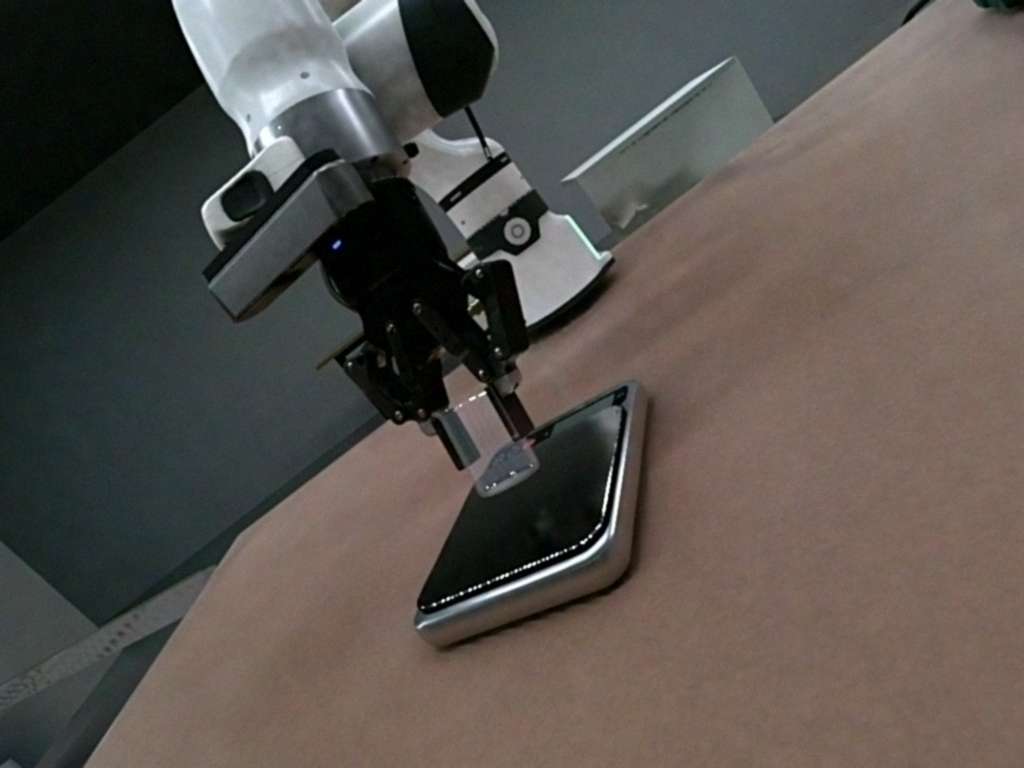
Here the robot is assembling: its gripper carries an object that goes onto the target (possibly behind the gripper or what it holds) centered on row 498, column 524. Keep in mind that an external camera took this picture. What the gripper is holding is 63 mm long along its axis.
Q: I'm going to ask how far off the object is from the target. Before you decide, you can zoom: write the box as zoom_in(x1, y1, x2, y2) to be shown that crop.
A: zoom_in(370, 280, 790, 700)
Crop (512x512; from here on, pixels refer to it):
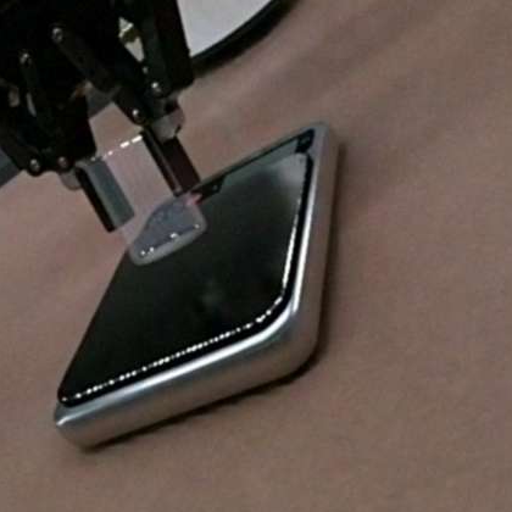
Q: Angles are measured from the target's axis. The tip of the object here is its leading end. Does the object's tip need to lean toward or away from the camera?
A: It needs to lean away from the camera.
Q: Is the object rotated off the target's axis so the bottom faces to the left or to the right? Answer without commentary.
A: Left
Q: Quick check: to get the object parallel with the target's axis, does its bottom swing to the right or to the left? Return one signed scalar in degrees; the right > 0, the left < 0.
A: 12
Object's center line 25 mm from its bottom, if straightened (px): (143, 212)
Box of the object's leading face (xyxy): [137, 228, 206, 266]
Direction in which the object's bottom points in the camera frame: [0.46, 0.89, -0.02]
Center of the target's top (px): (188, 266)
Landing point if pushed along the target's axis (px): (187, 266)
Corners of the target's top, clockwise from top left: (130, 236), (312, 142), (282, 314), (45, 410)
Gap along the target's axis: 14.0 mm
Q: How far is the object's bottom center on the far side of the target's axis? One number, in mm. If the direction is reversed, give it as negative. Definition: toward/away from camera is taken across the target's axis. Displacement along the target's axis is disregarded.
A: 0.9
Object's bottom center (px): (172, 247)
